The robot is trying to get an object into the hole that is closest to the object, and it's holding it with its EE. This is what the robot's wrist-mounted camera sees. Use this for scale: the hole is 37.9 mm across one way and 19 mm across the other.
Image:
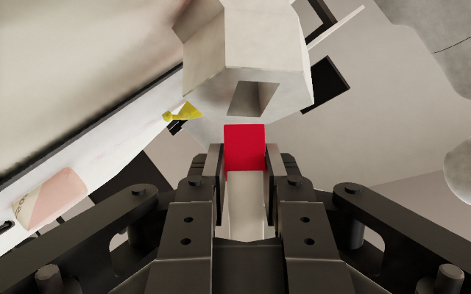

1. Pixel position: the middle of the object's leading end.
x=242, y=134

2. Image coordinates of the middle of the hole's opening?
x=250, y=101

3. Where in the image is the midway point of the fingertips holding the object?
x=243, y=168

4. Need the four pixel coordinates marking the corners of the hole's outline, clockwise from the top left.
x=238, y=80, x=280, y=83, x=260, y=117, x=225, y=115

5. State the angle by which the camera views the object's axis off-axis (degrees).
75°

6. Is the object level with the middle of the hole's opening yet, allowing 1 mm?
no

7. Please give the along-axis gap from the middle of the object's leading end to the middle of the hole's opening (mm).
16 mm

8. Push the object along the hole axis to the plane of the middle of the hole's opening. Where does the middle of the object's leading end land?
x=241, y=104

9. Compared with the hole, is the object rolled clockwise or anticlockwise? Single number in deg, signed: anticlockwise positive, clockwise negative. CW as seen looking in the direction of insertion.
8

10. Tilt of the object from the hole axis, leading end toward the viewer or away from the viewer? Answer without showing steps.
toward

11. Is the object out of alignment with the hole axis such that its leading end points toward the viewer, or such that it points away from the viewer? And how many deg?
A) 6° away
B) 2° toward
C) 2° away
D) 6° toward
D

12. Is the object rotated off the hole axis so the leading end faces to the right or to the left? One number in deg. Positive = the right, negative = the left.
1

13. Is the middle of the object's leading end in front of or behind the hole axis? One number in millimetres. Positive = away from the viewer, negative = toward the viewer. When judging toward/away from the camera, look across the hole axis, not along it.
4

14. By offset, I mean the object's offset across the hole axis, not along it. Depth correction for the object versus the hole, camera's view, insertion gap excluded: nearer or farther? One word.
nearer
